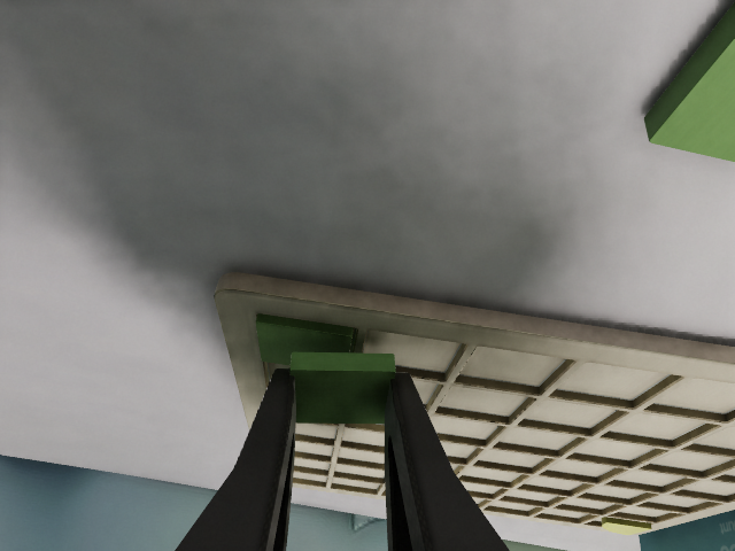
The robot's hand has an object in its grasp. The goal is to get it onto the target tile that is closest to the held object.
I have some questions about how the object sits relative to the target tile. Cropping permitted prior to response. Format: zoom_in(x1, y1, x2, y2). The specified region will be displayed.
zoom_in(230, 180, 560, 510)
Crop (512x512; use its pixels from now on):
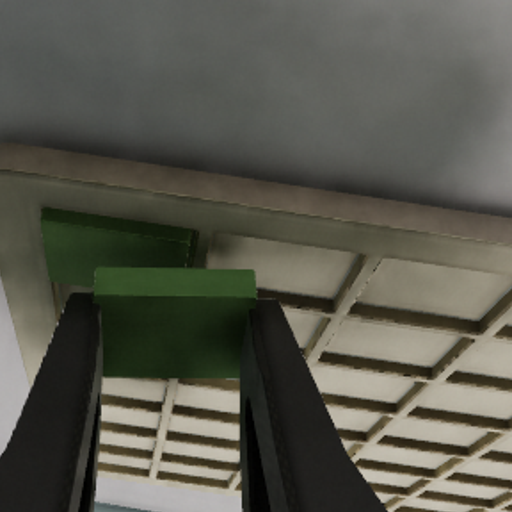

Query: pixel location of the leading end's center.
[173, 312]

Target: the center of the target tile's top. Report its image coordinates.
[114, 264]

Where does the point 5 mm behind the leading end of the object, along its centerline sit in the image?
[173, 338]

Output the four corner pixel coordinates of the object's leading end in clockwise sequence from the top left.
[95, 265], [255, 268], [242, 352], [101, 350]

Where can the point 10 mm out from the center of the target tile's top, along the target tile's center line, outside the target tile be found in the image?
[104, 317]

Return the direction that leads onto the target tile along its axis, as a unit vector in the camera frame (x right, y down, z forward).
[0.12, -0.83, 0.54]

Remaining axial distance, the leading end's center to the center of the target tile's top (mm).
9.2 mm

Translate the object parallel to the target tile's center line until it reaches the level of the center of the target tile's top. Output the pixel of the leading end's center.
[181, 262]

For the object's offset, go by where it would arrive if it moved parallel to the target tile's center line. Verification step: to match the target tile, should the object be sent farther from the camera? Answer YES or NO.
YES

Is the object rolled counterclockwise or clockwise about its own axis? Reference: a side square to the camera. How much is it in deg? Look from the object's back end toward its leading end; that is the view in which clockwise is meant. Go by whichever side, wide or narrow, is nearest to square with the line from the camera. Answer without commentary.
Clockwise, 1°

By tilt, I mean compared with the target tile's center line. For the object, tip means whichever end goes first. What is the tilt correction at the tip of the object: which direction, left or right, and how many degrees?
Right, 6°

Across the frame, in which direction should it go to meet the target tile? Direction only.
left

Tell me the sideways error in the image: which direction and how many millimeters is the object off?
Right, 11.5 mm

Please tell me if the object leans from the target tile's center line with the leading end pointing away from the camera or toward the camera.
Away

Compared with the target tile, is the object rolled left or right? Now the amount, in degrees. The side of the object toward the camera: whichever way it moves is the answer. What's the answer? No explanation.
Left, 3°

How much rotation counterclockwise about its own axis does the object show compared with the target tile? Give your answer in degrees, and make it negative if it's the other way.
+3
